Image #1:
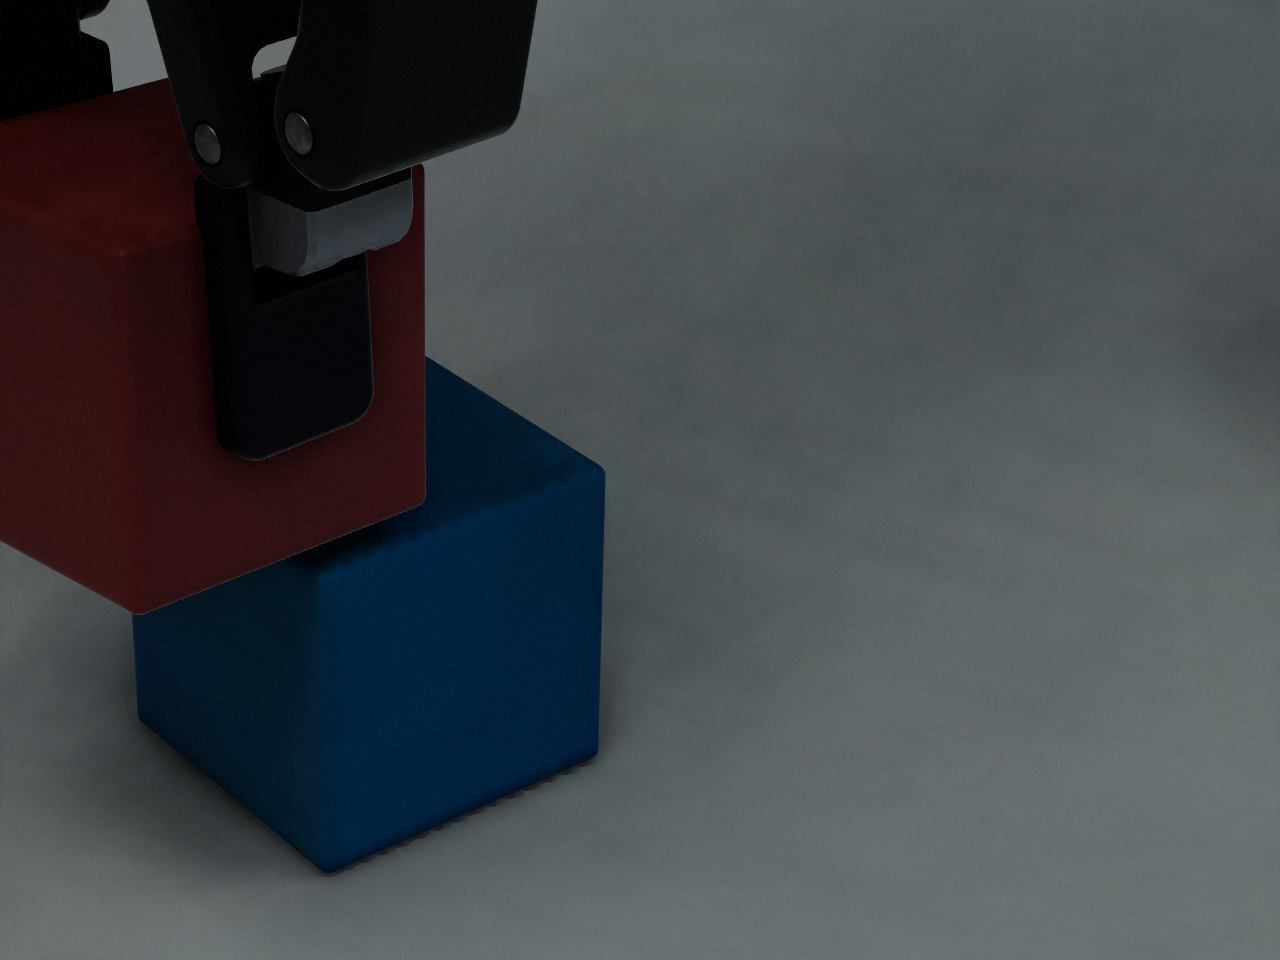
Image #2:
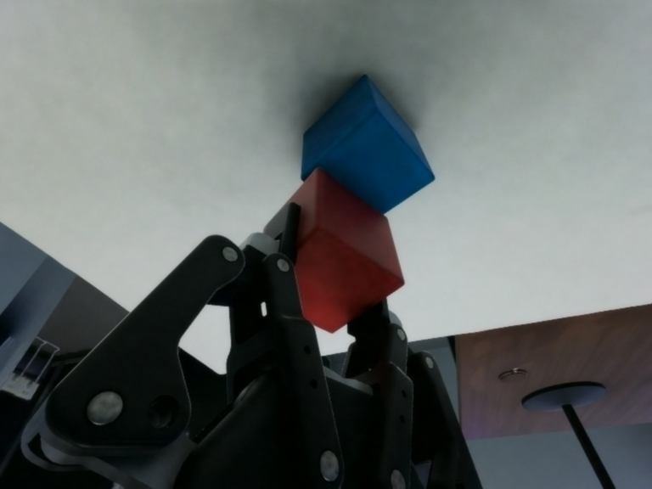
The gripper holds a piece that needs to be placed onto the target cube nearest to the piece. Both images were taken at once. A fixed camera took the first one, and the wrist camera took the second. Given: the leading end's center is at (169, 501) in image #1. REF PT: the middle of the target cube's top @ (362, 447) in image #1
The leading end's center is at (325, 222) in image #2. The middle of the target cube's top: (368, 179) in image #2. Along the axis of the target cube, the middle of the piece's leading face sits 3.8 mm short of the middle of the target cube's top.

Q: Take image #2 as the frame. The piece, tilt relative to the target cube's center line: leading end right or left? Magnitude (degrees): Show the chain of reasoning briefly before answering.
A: Leading end at (325, 222)
30 mm back along its center line: (325, 260)
If it were straight, that would be at (326, 263)
The difference has a component of 0.0 px left
At about 2.05 px/mm, that's 0.0 / 2.05 = 0.0 mm
Its back end leans asin(0.0 / 30) = 0° that way
Answer: 0°
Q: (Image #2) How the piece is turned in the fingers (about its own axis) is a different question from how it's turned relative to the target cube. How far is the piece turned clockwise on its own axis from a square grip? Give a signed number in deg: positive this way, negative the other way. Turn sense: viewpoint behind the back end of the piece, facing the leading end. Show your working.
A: Across its leading end, its midline runs from (288, 198) to (357, 243)
Square in the fingers, that would run from (289, 197) to (356, 244)
So it's rolled about 2° counterclockwise
Answer: -2
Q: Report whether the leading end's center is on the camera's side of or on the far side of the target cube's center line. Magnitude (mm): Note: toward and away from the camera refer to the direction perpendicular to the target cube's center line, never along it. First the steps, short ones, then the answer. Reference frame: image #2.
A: Image #2: leading end at (325, 222), target cube at (368, 179)
Image #1: leading end at (169, 501), target cube at (362, 447)
Let g be the gap along the axis, d the offset away from image #2's camera, and s the offset to the right in image #2
s ≈ -25.2 mm
In image #2 it looks 17.2 mm out along the axis: 0.57 g + 0.81 d + 0.11 s = 17.2
In image #1 it looks -6.9 mm out along the axis: 0.87 g - 0.49 d - 0.02 s = -6.9
Solving: g = 3.9 mm, d = 21.9 mm
Answer: Far side, 21.9 mm
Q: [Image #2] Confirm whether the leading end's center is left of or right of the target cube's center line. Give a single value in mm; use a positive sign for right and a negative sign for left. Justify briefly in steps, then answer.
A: Leading end at (325, 222), target cube at (368, 179)
Gap along the axis ≈ 3.8 mm
Pushed straight on, it lands at (324, 217)
Its miss has a component of 47.3 px left
Scale that way ≈ 1.87 px/mm
Offset = 47.3 / 1.87 = 25.3 mm
Answer: -25.3
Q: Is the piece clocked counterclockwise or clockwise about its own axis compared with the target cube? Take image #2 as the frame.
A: Counterclockwise
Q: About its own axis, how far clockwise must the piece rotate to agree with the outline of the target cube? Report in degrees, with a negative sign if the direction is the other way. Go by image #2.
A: +6
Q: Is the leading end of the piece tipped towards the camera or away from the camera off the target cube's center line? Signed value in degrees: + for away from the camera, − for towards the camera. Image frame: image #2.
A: +5
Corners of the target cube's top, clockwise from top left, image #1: (116, 429), (401, 334), (611, 466), (318, 576)
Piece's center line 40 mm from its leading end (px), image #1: (159, 222)
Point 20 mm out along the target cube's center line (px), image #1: (360, 321)
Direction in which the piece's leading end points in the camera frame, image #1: [-0.02, 0.91, 0.42]
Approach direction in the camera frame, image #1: [-0.03, 0.87, 0.49]
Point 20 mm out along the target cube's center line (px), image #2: (373, 204)
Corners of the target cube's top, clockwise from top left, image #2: (299, 179), (377, 110), (437, 180), (362, 230)
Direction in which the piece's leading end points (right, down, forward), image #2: [-0.01, -0.66, 0.75]
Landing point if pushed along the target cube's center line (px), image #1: (171, 526)
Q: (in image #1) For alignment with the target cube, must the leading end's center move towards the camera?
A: No
